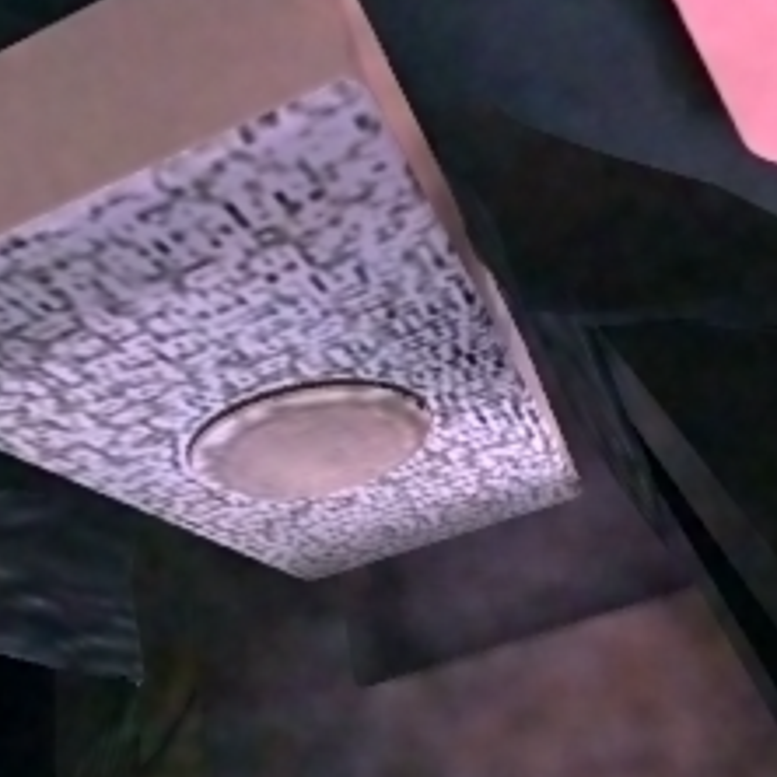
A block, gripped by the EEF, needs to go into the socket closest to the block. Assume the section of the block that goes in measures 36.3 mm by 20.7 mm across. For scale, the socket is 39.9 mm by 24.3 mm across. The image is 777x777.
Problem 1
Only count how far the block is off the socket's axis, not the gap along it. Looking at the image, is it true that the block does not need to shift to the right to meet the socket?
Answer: No
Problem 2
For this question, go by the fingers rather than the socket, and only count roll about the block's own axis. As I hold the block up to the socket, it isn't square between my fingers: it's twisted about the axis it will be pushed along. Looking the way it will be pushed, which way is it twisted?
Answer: Clockwise
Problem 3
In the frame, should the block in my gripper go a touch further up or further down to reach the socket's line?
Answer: down
